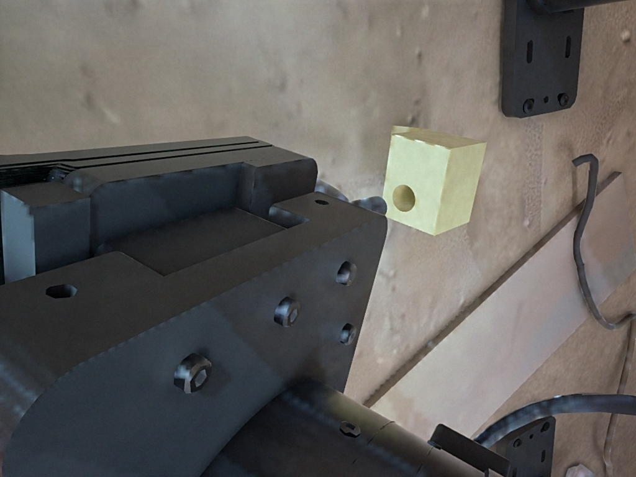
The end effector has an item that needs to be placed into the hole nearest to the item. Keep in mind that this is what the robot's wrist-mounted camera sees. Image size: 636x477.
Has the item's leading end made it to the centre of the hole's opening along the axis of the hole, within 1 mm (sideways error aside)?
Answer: No
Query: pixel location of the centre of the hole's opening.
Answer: [403, 198]
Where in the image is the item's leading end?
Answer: [377, 207]
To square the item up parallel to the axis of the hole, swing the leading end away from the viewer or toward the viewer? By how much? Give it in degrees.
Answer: Toward, 9°
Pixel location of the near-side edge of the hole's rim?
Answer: [414, 195]
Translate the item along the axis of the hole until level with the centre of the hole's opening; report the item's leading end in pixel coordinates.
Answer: [403, 199]
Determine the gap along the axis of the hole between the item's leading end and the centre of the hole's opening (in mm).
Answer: 22.4 mm
